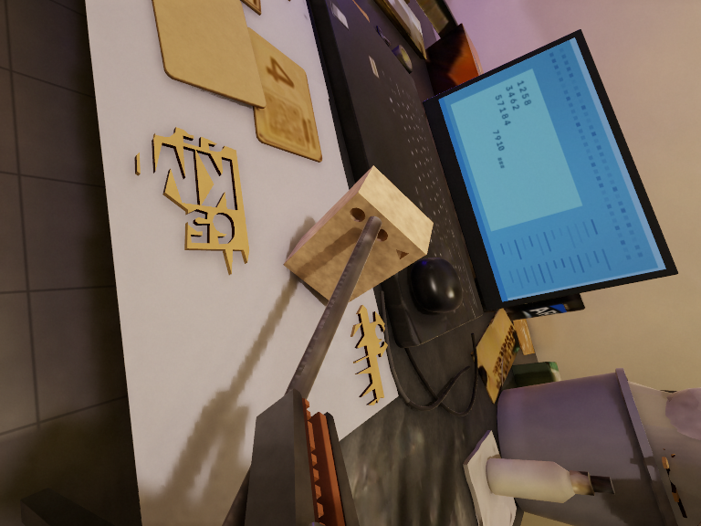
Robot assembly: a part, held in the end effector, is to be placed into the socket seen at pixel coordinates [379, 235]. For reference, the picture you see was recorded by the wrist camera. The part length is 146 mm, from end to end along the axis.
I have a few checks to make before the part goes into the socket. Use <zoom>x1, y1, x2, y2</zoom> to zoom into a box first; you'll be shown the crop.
<zoom>330, 160, 430, 260</zoom>
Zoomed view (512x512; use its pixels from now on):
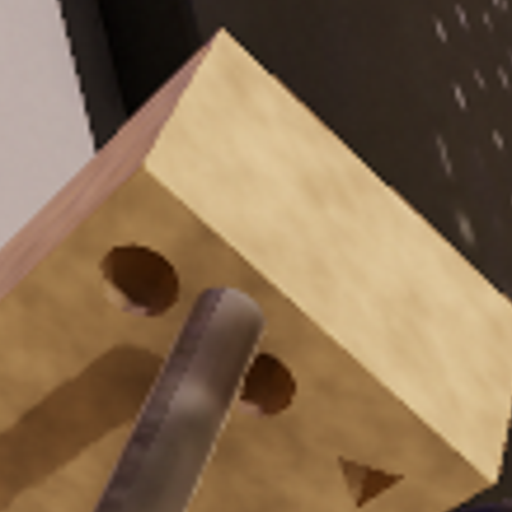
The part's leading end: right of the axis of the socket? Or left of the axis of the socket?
Left
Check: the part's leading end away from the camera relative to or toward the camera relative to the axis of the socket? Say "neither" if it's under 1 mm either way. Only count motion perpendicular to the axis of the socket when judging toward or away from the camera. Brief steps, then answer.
Leading end at (228, 316), socket at (254, 383)
Gap along the axis ≈ 4.2 mm
Pushed straight in, it lands at (238, 294)
Its miss has a component of 76.6 px toward the camera
Scale that way ≈ 7.54 px/mm
Offset = 76.6 / 7.54 = 10.2 mm
=> Toward
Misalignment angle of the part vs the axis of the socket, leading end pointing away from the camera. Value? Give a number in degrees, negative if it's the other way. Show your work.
If it were straight, the part would be seen about 37° from end-on
It's seen about 45° from end-on
Its tail end leans 45 - 37 = 8° away from the camera, so its leading end points toward the camera
=> -8
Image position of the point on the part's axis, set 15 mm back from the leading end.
(183, 416)
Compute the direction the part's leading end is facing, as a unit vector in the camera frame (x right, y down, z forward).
[0.34, -0.73, 0.60]
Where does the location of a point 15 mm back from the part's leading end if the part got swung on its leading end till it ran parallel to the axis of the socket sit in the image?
(190, 402)
